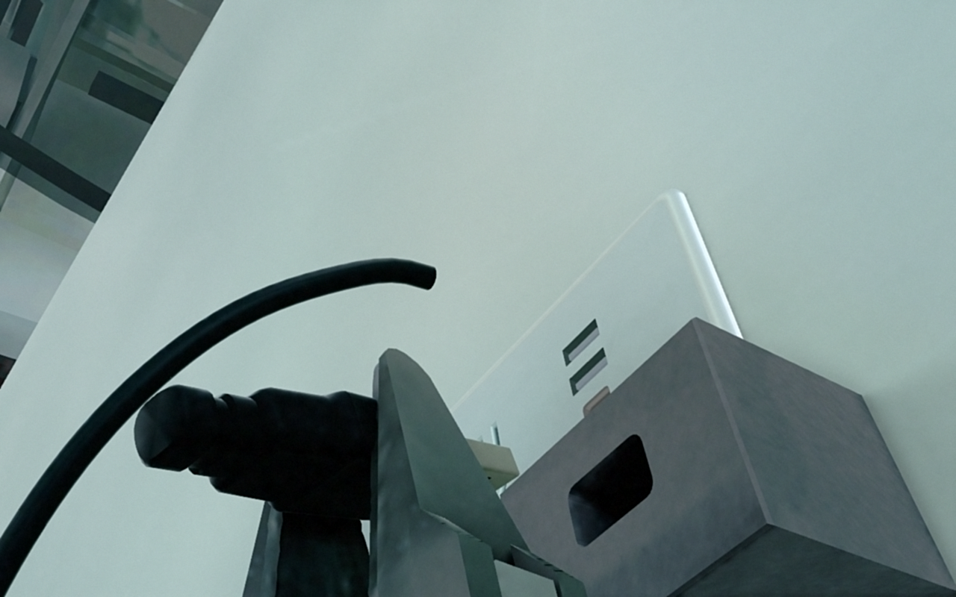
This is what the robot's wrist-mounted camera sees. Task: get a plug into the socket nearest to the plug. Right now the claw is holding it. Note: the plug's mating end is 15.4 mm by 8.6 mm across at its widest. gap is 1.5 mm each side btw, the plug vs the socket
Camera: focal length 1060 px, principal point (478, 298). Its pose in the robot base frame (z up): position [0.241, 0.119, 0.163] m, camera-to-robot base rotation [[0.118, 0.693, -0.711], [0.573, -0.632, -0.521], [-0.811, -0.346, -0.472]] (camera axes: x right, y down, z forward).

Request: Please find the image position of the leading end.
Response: (483, 481)

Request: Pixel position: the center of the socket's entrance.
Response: (608, 490)

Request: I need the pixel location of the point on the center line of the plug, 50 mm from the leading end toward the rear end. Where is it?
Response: (189, 430)

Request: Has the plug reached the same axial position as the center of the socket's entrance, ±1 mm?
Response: No

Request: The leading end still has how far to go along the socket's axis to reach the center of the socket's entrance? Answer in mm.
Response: 27 mm

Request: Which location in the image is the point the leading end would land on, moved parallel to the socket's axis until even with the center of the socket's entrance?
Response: (626, 528)

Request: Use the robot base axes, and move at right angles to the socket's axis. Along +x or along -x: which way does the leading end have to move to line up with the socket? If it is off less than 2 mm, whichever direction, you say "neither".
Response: -x

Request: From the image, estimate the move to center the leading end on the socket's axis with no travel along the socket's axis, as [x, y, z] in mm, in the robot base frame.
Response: [-7.9, -1.6, 0.0]

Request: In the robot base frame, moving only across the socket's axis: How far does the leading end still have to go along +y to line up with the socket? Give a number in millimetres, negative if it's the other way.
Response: -2

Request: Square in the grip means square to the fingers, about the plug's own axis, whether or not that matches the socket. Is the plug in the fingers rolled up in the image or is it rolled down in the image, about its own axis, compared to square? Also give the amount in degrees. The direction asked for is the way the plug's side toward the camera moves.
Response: Down, 0.2°

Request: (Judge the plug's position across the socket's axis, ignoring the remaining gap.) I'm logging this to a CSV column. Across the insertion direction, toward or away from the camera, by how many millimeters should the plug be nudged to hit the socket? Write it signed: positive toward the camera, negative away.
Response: -7

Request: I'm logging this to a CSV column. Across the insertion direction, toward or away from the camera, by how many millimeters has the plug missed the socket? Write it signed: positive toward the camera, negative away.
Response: 7

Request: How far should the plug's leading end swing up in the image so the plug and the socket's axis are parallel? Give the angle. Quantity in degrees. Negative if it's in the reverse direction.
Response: -4.6

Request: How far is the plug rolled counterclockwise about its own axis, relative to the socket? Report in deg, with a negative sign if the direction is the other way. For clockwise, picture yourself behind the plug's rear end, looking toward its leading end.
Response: -1.5

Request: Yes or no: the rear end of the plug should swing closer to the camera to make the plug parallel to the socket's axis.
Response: No

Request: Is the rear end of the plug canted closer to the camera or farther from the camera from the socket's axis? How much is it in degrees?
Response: Closer, 20.5°

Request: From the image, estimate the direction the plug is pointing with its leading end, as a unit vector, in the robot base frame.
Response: [-0.30, -0.19, -0.93]
